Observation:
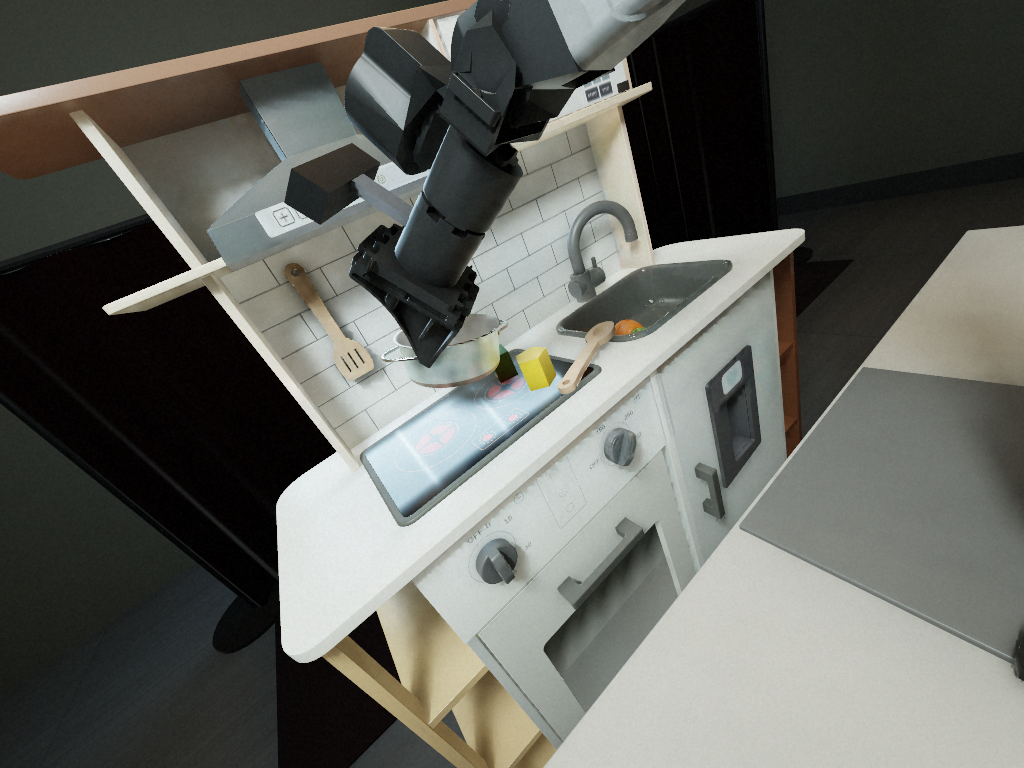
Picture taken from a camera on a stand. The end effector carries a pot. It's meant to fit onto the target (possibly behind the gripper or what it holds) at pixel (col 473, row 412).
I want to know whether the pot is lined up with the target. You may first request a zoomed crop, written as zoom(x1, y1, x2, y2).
zoom(260, 220, 710, 670)
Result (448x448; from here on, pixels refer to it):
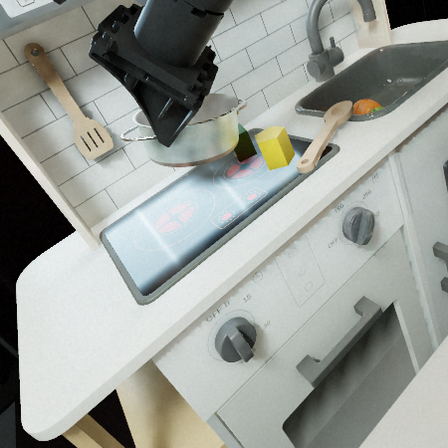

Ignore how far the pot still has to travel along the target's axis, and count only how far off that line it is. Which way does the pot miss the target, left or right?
right

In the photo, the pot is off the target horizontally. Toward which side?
The right side

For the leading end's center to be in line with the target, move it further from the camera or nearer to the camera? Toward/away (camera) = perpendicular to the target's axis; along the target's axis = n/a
Nearer

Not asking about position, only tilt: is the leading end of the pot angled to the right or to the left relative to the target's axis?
Left

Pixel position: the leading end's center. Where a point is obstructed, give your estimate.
(194, 149)

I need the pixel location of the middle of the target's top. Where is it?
(212, 192)

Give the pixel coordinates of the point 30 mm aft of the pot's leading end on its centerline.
(190, 126)

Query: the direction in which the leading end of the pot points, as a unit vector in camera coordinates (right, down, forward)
[0.12, 0.89, 0.43]

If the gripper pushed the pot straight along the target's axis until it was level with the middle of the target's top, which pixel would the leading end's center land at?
(214, 186)
